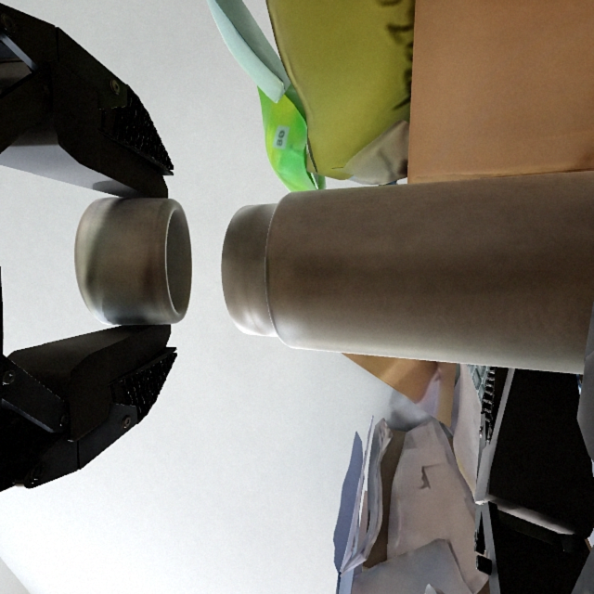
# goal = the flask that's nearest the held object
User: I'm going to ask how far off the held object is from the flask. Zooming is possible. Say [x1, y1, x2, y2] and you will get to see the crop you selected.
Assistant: [30, 150, 290, 410]
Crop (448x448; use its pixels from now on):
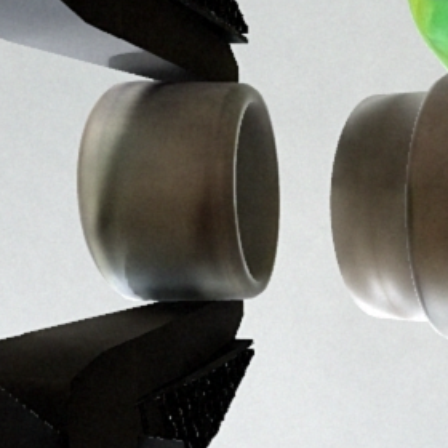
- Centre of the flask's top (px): x=386, y=207
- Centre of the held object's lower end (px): x=260, y=192
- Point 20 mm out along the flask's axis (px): x=316, y=207
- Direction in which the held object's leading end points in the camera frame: [0.99, -0.01, 0.12]
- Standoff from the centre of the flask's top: 47.2 mm
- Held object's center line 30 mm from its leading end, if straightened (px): x=179, y=193
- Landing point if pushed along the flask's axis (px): x=407, y=191
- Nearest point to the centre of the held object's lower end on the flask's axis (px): x=229, y=207
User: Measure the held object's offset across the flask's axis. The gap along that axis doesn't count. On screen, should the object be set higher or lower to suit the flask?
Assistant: lower
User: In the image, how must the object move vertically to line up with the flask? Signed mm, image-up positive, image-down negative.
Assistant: -4.1 mm
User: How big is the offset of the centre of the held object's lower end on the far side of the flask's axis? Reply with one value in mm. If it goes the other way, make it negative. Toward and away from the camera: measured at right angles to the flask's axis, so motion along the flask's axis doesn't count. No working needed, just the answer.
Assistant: 12.9
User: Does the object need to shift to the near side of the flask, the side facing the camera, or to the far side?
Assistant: near
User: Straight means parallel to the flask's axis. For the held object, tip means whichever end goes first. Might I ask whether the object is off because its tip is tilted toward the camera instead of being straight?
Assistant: No
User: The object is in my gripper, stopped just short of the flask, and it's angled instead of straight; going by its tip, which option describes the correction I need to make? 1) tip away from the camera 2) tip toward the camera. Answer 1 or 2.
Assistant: 2
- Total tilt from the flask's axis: 25 deg
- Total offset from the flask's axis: 13.5 mm
